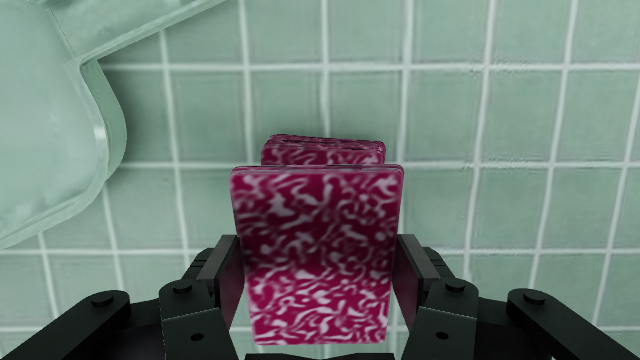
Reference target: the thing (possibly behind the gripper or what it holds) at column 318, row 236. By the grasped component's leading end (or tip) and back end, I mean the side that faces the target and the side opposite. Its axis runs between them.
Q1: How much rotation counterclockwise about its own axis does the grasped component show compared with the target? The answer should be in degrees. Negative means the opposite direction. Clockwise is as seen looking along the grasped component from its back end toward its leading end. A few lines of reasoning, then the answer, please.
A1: Across its leading end, its midline runs from [244, 266] to [393, 264]
Matched to the target, that would run from [244, 263] to [392, 267]
So it's rolled about 3° counterclockwise
Answer: 3
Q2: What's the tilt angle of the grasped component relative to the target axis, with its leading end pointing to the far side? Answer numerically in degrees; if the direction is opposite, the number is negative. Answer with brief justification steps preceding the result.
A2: If it were straight, the grasped component would be seen about 27° from end-on
It's seen about 44° from end-on
Its back end leans 44 - 27 = 17° to the far side, so its leading end points to the near side
Answer: -17
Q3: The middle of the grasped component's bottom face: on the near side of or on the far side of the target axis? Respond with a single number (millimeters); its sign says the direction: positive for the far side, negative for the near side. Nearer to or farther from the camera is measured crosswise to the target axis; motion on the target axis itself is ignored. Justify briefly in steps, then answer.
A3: Leading end at [318, 265], target at [318, 236]
Gap along the axis ≈ 44.9 mm
Pushed straight on, it lands at [318, 222]
Its miss has a component of 14.1 px to the near side
Scale that way ≈ 1.9 px/mm
Offset = 14.1 / 1.9 = 7.4 mm
Answer: -7.4
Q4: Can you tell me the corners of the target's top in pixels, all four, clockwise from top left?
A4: [259, 145], [384, 150], [369, 316], [259, 312]
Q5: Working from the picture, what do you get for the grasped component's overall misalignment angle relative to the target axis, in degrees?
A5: 16°
